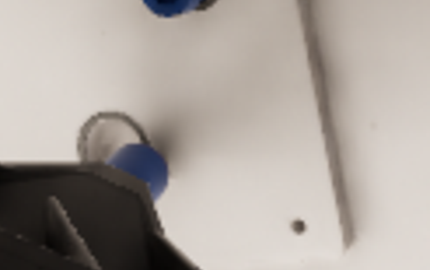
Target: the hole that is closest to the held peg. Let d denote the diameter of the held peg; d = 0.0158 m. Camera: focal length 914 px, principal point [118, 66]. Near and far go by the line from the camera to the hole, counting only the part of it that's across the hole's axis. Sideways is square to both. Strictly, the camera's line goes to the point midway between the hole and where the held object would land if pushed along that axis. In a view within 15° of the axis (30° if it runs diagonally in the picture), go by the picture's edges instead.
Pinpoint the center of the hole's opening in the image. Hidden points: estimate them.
[113, 151]
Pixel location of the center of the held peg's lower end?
[139, 172]
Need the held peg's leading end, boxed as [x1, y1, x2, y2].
[109, 142, 169, 202]
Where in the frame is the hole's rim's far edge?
[88, 165]
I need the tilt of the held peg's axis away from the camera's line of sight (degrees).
26°
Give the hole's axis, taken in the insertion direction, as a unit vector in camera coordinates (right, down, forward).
[0.43, -0.14, 0.89]
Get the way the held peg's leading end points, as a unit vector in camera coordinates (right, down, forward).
[0.32, -0.21, 0.92]
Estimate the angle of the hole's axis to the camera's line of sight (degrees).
29°
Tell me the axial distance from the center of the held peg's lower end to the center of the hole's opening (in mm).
6 mm
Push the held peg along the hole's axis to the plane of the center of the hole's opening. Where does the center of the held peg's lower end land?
[148, 167]
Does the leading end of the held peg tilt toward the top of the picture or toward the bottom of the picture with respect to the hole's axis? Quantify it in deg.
Hard to tell from this view: probably between 20° up and 8° down. I'd look again from closer, or from another side.
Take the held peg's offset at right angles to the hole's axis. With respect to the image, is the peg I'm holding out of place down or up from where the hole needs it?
down
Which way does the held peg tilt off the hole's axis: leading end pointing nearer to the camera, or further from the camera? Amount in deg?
Unclear from this view: probably between 12° nearer and 16° further. I'd look again from closer, or from another side.
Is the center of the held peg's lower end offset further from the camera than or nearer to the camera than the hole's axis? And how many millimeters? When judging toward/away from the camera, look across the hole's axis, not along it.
nearer, 7 mm
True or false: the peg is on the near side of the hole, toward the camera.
True
